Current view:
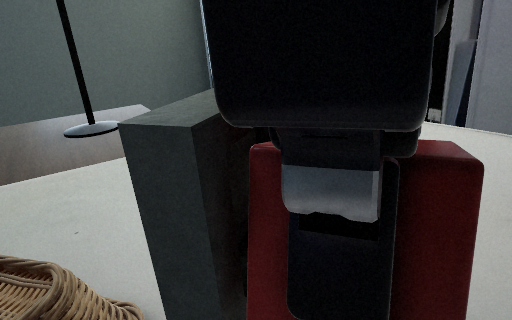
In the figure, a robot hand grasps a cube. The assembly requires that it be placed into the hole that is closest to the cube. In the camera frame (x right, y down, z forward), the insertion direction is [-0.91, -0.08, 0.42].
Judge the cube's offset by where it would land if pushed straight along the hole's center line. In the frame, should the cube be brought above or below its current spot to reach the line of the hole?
Above
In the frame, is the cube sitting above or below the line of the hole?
Below
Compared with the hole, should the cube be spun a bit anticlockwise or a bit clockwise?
anticlockwise
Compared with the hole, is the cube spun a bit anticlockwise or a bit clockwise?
clockwise
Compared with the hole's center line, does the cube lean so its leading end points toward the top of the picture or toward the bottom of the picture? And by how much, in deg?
0.0°
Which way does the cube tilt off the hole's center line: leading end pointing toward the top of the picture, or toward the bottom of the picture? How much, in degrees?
0.0°
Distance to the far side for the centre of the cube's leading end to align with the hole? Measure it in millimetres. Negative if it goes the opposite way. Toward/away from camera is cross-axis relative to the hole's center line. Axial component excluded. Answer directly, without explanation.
5
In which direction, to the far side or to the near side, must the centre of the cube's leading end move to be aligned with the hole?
far side
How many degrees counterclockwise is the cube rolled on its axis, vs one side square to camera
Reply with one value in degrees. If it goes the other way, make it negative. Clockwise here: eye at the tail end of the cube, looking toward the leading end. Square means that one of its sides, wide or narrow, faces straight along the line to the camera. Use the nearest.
18.9
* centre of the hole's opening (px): (269, 192)
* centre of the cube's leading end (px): (280, 214)
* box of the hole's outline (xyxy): [225, 104, 295, 300]
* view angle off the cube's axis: 70.5°
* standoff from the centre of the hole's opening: 7 mm
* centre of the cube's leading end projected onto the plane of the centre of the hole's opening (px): (260, 211)
